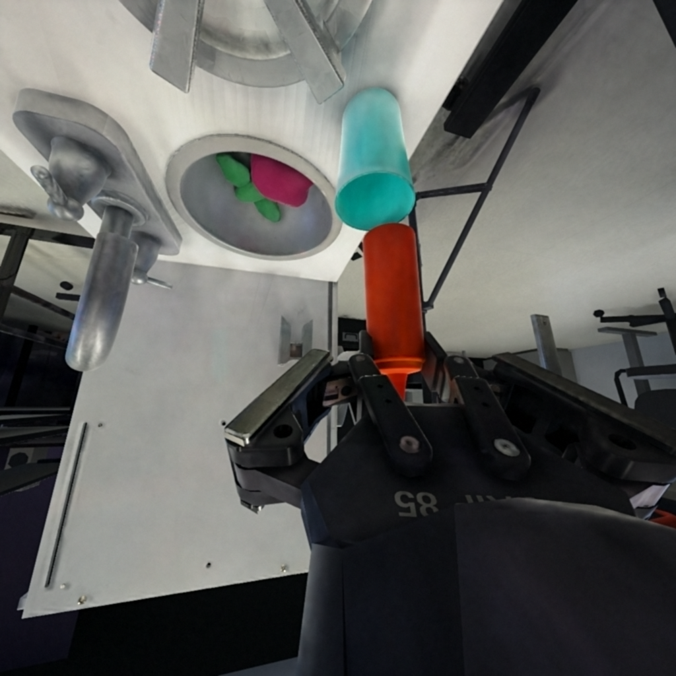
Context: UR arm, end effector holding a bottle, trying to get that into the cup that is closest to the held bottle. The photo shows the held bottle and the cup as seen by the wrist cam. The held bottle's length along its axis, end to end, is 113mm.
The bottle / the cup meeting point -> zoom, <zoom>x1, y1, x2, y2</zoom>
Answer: <zoom>200, 120, 510, 430</zoom>
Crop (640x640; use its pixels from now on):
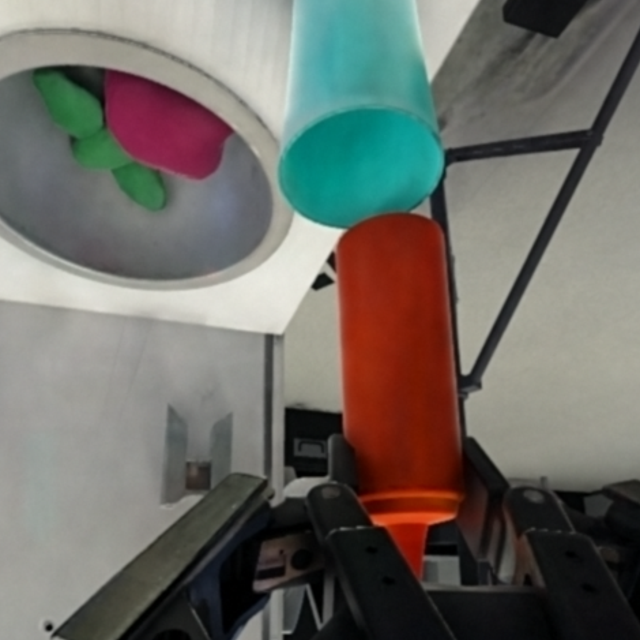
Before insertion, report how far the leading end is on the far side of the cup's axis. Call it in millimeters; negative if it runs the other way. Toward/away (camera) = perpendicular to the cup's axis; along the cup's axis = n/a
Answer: +26
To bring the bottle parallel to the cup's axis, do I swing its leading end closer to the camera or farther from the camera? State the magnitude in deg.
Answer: 1° farther
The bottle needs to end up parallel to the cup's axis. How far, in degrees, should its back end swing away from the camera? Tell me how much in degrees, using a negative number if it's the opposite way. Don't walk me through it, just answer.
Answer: -1
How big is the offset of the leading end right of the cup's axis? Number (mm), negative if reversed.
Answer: +8
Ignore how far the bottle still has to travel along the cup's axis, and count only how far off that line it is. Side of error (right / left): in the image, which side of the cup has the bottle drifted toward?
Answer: Right
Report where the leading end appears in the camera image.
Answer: (388,244)
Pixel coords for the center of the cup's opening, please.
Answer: (358,176)
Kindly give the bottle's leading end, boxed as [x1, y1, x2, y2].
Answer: [335, 209, 443, 274]
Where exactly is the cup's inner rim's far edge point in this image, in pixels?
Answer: (362,227)
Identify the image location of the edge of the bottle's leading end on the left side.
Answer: (335,251)
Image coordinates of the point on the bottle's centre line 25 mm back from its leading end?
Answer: (392,312)
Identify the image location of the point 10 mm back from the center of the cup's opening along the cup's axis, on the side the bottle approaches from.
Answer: (359,206)
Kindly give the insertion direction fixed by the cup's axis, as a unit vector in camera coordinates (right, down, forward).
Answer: [0.00, -0.97, 0.24]
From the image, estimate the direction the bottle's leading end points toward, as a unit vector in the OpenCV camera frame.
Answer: [-0.01, -0.97, 0.23]
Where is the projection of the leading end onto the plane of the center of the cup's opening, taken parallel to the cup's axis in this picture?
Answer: (387,228)
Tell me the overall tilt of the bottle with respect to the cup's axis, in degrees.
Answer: 1
